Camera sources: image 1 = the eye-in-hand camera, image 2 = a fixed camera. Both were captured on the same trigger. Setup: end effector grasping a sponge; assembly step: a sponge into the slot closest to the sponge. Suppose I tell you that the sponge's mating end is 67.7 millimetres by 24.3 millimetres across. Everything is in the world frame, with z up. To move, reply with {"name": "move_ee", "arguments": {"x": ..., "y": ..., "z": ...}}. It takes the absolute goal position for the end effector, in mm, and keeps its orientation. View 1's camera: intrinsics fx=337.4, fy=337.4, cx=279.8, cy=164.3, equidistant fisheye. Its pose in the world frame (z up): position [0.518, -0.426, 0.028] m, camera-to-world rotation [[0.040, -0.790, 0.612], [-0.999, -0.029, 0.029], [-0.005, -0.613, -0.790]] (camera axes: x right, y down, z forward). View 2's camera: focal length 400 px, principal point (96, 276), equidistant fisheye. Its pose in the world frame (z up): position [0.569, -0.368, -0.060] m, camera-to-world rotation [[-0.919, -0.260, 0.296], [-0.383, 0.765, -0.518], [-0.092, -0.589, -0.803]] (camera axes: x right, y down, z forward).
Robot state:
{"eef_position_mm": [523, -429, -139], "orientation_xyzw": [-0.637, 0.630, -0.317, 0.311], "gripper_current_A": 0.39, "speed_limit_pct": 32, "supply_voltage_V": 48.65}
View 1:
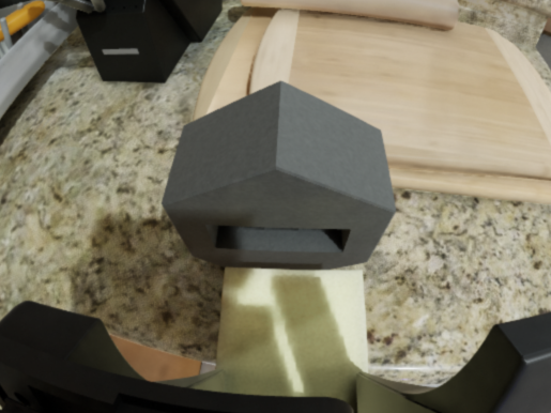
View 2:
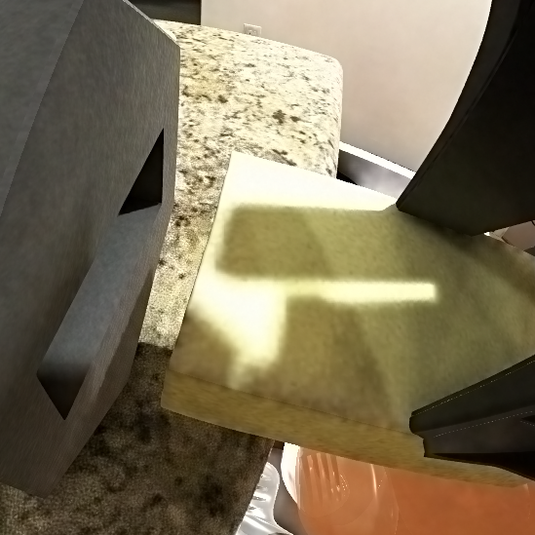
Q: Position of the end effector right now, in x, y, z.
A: [523, -429, -139]
